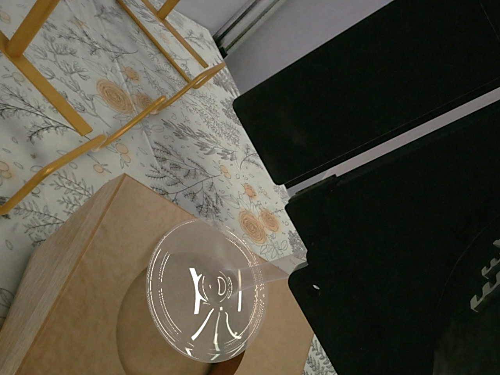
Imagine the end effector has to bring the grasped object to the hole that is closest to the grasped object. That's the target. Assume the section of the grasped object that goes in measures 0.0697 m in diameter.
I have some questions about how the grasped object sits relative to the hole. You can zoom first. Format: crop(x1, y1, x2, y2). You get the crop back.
crop(70, 105, 340, 375)
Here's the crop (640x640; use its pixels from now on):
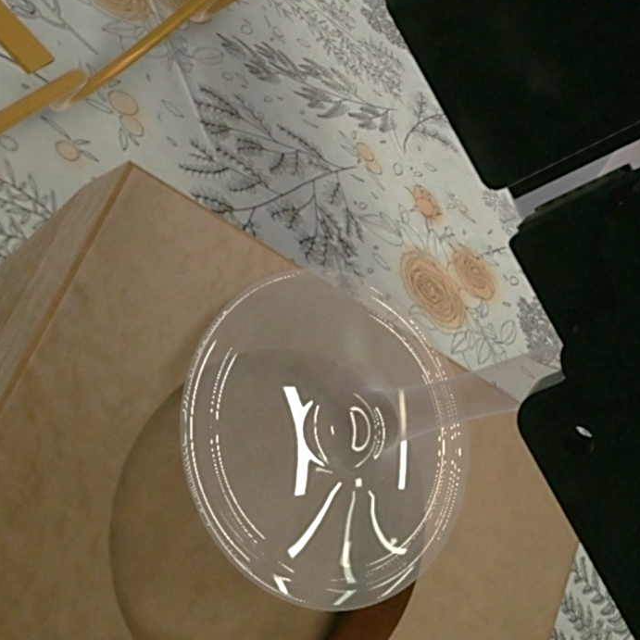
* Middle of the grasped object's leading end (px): [332, 432]
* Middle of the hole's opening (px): [279, 525]
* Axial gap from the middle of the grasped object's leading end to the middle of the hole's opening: 0.0080 m
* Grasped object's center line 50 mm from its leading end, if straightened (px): [475, 428]
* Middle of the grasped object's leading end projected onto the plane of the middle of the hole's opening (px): [313, 433]
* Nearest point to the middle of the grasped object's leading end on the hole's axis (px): [298, 527]
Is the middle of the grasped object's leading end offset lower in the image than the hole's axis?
No
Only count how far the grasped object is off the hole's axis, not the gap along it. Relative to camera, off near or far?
Far
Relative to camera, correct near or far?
Near
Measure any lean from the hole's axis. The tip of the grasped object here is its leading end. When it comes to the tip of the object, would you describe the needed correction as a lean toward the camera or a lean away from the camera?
Away
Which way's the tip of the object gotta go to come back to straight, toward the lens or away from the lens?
Away
